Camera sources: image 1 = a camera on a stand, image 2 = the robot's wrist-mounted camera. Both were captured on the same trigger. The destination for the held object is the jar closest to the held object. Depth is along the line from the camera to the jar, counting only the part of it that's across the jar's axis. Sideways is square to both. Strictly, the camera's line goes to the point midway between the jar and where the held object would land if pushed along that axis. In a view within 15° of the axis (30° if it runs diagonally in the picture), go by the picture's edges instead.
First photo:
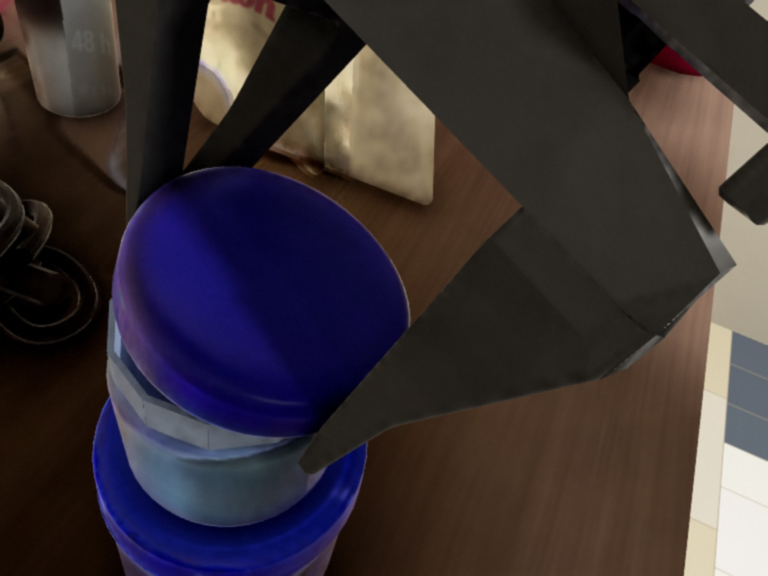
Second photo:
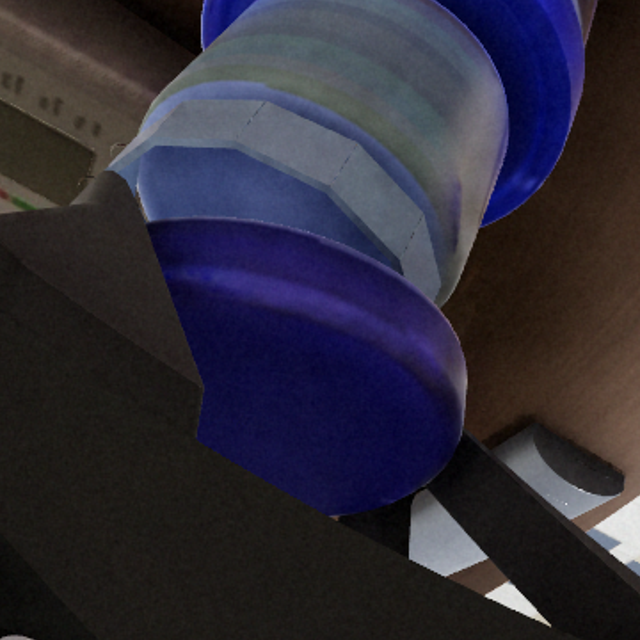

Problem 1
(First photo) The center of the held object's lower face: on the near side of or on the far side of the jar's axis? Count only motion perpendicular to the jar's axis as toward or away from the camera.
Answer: Near side
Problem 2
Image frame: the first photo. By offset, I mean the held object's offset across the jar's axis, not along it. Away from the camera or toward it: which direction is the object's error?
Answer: Toward the camera.
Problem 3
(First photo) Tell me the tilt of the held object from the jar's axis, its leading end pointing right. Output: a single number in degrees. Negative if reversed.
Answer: -14
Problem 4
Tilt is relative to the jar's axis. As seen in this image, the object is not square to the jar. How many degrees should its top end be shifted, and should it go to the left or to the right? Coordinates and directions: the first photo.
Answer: 14 degrees, to the left
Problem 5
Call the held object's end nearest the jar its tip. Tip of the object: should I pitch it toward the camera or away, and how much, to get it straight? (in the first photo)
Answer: Toward, 4°
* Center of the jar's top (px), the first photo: [234, 318]
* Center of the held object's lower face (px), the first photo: [261, 312]
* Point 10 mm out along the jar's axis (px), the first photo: [234, 288]
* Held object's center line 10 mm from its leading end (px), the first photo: [275, 284]
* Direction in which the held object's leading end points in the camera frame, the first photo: [-0.41, 0.59, 0.70]
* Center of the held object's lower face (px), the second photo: [260, 351]
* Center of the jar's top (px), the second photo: [246, 281]
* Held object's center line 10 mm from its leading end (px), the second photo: [246, 407]
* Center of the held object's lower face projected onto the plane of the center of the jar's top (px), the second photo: [285, 312]
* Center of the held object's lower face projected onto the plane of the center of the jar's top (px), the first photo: [259, 337]
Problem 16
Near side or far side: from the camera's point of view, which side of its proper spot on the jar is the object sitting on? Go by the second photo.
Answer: Far side
